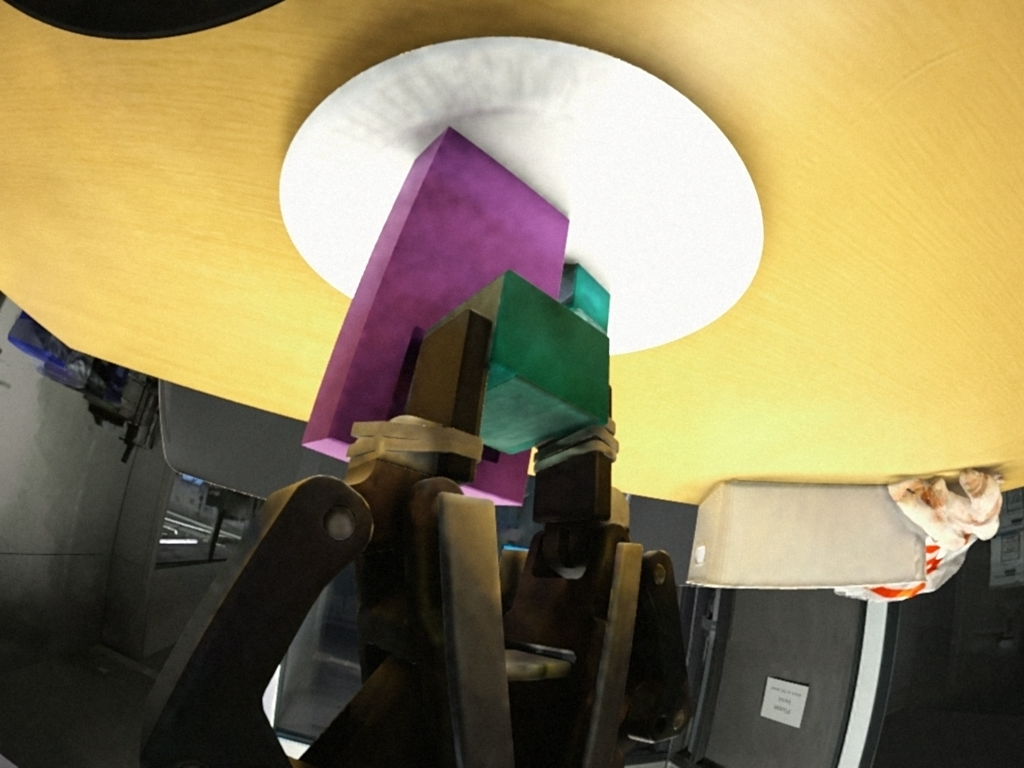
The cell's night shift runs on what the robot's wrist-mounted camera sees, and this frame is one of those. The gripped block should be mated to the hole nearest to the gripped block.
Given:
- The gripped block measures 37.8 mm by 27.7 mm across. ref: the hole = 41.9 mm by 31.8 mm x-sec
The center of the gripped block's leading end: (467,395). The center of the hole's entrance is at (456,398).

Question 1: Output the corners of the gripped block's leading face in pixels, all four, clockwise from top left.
(424,329), (520,379), (510,458), (402,413)

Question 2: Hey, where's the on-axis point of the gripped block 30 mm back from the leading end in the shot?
(535,361)

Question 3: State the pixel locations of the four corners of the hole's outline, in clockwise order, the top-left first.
(414,324), (515,378), (497,466), (384,422)

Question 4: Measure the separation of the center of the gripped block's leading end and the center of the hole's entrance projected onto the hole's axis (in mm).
6.2 mm

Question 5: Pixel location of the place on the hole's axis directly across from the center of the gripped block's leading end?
(468,395)

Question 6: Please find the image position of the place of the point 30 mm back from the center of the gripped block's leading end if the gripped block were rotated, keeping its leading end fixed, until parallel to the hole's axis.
(538,376)

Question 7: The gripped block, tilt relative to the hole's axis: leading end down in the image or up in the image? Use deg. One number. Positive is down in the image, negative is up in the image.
7

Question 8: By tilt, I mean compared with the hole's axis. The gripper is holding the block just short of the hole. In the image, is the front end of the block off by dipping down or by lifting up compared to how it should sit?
down

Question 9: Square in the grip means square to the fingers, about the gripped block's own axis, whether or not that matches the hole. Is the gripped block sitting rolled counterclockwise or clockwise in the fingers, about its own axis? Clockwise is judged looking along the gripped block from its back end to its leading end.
Clockwise

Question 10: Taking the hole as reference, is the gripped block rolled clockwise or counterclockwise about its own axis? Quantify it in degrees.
Clockwise, 1°

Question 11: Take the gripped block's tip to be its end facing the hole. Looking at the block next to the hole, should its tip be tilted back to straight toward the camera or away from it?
Its tip should be tilted back away from the camera.

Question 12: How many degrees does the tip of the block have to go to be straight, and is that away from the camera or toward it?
2°, away from the camera
